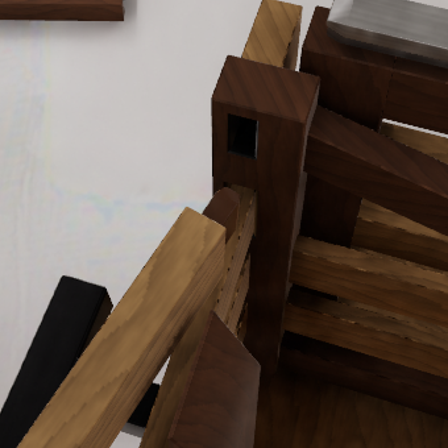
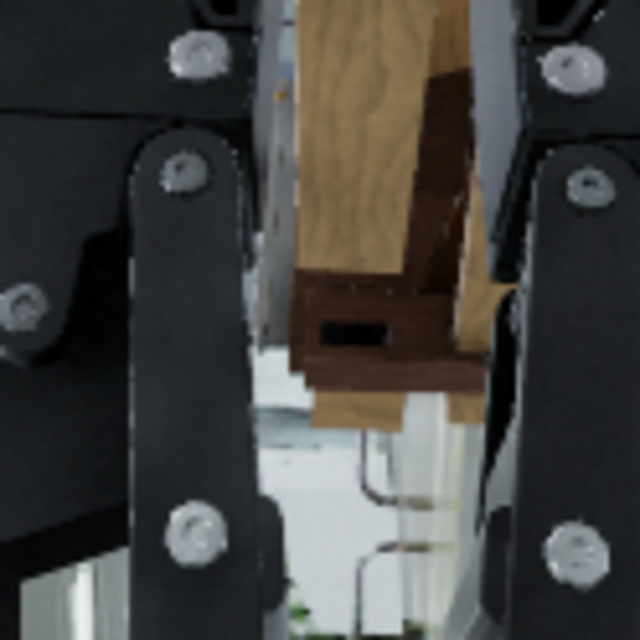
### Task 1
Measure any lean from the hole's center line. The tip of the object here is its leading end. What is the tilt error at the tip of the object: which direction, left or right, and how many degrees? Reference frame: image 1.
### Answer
Right, 14°
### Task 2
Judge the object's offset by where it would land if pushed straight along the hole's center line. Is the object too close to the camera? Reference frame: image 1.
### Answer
Yes.
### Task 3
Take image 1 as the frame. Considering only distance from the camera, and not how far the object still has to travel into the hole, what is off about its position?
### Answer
It is too close to the camera
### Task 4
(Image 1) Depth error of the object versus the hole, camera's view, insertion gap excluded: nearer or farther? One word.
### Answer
nearer
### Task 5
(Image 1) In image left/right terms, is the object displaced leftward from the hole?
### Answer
No
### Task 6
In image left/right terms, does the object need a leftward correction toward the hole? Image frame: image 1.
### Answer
Yes
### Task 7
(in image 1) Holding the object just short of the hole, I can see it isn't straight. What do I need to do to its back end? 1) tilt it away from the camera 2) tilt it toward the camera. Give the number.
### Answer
2
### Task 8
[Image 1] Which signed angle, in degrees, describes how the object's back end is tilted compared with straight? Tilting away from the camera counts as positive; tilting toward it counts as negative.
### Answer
+2°
